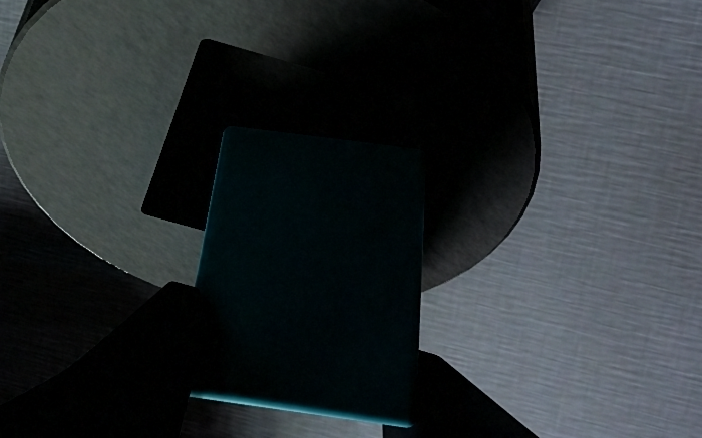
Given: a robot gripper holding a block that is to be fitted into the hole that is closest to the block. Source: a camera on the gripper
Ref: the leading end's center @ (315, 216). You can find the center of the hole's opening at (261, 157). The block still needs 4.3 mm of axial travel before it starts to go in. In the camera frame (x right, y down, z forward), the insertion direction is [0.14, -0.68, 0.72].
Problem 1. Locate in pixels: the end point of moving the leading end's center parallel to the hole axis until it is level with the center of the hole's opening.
(317, 194)

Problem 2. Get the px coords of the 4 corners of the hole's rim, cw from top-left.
(201, 37), (401, 94), (311, 260), (139, 213)

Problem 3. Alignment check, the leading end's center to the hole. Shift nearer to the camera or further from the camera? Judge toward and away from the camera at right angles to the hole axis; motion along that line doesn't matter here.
nearer

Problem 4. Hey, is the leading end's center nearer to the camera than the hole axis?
no

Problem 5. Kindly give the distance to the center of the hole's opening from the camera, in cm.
18.6 cm

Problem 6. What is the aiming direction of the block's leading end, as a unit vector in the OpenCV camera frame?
[0.15, -0.73, 0.67]

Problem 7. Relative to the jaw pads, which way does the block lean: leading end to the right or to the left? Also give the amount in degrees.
left, 1 degree

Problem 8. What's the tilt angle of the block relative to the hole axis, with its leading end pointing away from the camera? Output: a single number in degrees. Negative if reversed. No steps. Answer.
-4

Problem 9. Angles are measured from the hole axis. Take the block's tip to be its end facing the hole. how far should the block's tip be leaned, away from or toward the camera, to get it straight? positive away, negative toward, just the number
+4°

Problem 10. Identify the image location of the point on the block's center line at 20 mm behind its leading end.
(301, 334)

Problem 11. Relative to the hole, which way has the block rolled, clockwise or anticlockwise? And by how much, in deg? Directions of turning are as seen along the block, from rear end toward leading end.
anticlockwise, 13 degrees

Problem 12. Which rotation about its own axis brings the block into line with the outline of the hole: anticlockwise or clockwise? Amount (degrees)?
clockwise, 13 degrees

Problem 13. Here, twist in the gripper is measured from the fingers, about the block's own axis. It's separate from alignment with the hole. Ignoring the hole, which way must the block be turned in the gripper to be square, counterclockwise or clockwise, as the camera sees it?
It must be turned clockwise in the gripper.

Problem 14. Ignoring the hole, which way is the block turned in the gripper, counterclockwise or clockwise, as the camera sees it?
It's turned counterclockwise in the gripper.

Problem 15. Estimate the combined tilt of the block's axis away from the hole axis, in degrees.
4 degrees
